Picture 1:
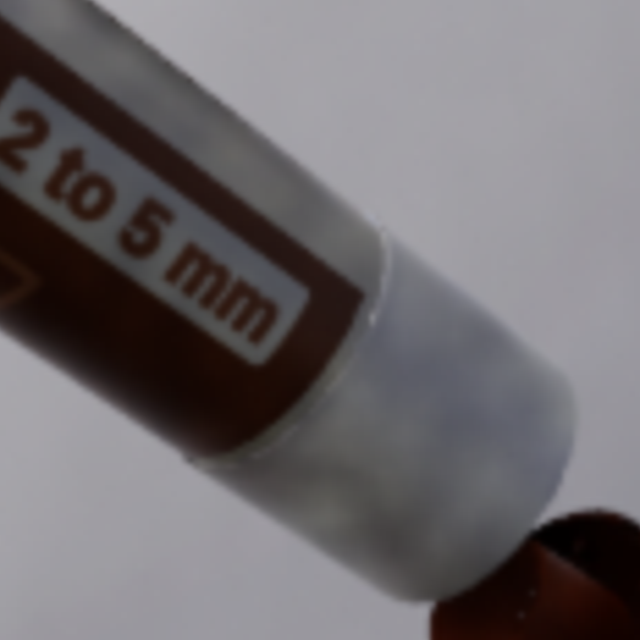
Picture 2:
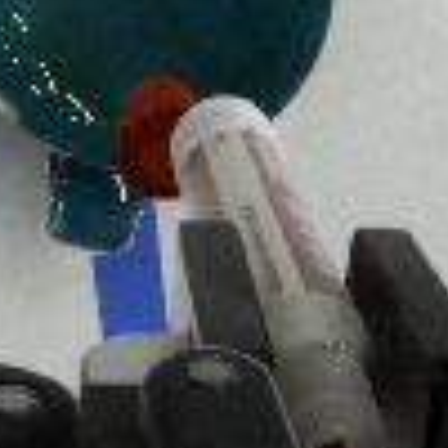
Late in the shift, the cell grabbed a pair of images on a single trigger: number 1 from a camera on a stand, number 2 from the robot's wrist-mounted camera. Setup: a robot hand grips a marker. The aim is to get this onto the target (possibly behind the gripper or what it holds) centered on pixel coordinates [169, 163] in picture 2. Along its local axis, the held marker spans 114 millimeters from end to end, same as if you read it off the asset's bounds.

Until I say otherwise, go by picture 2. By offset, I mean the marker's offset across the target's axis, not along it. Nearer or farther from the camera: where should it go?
farther

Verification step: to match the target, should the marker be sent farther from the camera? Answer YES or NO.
YES

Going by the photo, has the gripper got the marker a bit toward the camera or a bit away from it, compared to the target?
A bit toward the camera, 1 mm.

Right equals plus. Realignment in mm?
-10 mm
